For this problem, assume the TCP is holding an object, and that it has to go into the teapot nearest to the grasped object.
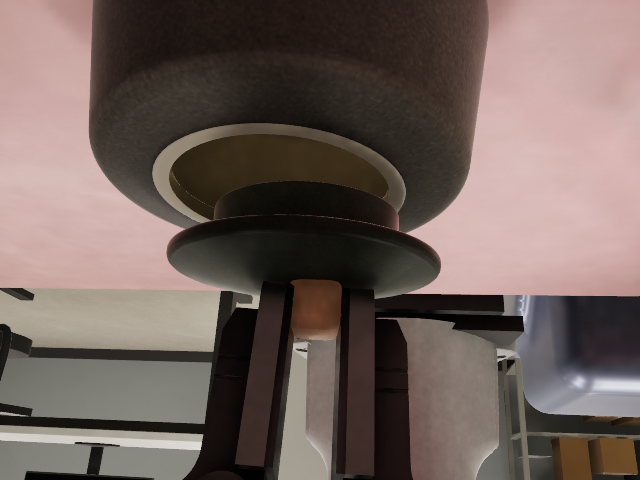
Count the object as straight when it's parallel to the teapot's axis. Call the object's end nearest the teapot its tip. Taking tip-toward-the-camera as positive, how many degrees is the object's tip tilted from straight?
5 degrees
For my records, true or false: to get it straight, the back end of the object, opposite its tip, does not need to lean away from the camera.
True
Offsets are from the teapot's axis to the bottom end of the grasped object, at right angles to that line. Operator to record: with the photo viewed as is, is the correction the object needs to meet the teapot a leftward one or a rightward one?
Leftward
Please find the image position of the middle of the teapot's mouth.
(280, 195)
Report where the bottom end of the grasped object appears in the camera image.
(306, 216)
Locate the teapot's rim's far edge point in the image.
(279, 237)
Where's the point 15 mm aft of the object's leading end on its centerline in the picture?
(303, 280)
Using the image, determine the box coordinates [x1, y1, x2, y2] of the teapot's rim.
[169, 135, 388, 237]
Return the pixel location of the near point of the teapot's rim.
(281, 135)
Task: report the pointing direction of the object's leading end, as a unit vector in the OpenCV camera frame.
[0.05, -0.95, 0.30]
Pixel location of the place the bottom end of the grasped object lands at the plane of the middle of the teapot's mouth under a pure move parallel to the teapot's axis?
(308, 197)
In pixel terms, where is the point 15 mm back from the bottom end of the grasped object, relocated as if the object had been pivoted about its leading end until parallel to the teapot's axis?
(302, 278)
